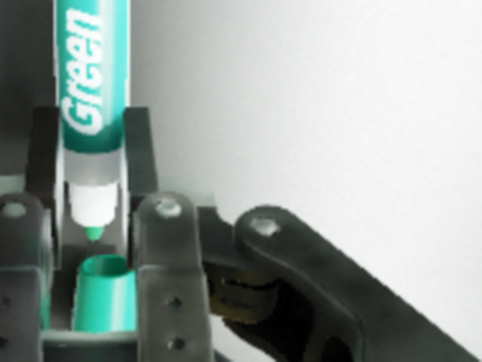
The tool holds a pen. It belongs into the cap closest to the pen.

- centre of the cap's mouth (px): [107, 266]
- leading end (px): [93, 237]
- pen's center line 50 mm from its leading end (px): [91, 66]
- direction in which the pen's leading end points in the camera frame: [0.01, 0.91, 0.41]
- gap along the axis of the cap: 10.4 mm
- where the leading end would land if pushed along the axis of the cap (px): [93, 271]
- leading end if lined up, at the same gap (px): [108, 232]

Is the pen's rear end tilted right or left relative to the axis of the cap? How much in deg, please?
0°

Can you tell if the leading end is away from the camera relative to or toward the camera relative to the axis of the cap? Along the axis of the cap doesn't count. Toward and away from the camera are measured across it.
toward

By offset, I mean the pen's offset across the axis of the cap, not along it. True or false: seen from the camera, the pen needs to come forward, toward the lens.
False

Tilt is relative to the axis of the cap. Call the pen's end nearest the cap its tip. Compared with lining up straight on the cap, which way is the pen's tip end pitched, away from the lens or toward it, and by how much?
Away from the lens, 12°

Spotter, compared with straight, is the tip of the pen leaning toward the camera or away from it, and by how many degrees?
Away from the camera, 12°
